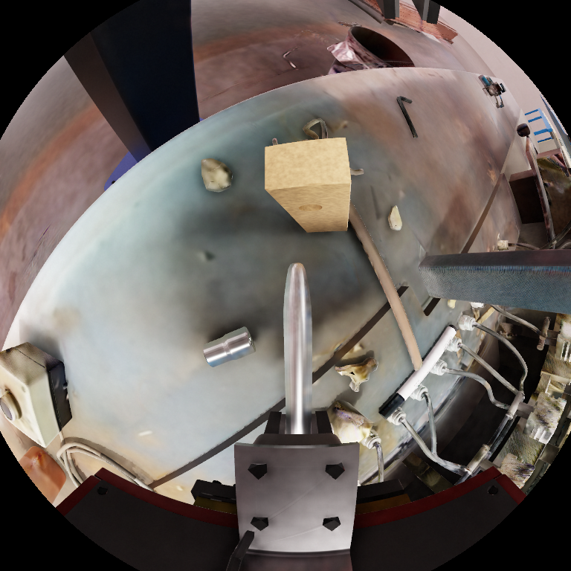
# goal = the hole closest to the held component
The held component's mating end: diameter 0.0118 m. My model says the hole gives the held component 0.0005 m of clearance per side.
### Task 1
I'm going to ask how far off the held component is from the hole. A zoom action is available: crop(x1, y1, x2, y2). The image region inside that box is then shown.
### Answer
crop(230, 170, 430, 370)
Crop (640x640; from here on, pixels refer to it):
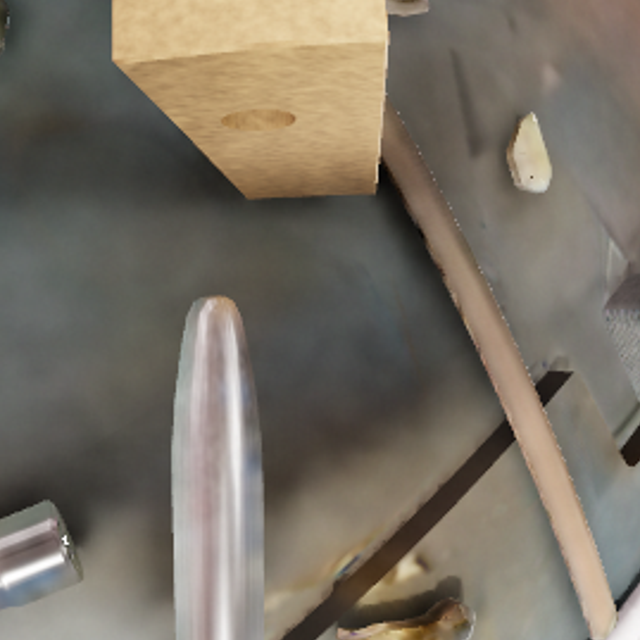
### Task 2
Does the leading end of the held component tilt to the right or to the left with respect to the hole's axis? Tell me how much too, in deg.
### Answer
0 degrees
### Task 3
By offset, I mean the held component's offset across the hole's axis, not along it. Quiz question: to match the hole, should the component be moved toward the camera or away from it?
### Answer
Away from it
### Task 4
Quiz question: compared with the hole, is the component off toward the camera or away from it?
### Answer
Toward it
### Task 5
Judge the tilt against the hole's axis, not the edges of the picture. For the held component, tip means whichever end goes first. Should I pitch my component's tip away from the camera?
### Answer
No.
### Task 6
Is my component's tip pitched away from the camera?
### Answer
Yes.
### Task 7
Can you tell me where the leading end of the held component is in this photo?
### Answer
(213, 298)
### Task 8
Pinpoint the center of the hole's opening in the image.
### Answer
(258, 120)
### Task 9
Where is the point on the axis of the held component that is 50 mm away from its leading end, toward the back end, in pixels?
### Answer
(217, 604)
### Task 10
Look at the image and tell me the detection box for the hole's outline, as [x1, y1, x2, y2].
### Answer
[220, 109, 296, 130]
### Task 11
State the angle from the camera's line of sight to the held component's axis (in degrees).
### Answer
82 degrees
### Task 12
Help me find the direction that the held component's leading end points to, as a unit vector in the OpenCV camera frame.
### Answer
[-0.01, -1.00, 0.04]
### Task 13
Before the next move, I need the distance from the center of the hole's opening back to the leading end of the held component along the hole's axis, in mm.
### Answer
30.2 mm
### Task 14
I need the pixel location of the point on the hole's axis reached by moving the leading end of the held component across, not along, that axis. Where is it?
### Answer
(265, 297)
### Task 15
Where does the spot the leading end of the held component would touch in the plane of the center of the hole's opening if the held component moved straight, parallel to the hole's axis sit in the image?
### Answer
(208, 117)
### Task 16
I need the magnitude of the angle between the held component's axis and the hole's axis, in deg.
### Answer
6 degrees
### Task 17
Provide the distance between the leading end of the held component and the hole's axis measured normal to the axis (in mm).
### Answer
8.9 mm
